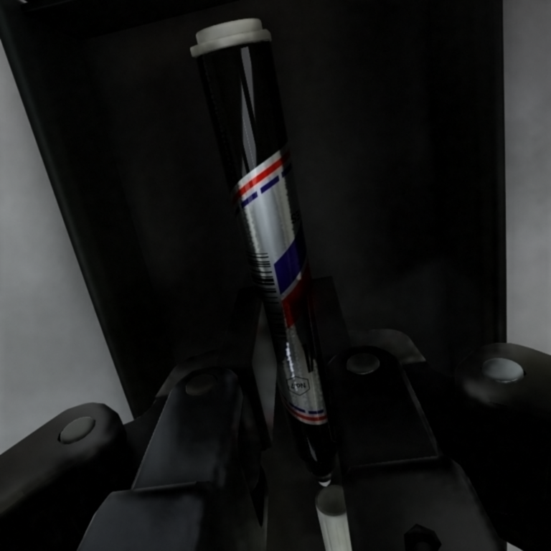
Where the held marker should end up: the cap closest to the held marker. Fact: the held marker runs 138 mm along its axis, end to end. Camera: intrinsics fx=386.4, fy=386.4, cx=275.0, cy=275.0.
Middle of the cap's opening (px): (333, 498)
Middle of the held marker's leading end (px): (325, 484)
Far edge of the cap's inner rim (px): (331, 485)
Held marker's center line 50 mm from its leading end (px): (302, 376)
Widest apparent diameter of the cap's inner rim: 33 px
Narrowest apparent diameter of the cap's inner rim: 28 px
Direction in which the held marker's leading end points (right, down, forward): [0.19, 0.87, 0.45]
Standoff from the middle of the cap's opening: 7 mm
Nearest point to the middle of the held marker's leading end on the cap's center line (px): (330, 483)
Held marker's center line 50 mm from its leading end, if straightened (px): (301, 360)
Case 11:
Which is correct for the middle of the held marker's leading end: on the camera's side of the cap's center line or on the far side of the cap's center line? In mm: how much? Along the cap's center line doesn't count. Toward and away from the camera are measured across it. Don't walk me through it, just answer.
0 mm
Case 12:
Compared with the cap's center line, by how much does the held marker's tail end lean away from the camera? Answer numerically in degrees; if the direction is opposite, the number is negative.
-9
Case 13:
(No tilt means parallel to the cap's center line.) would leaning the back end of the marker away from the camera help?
yes
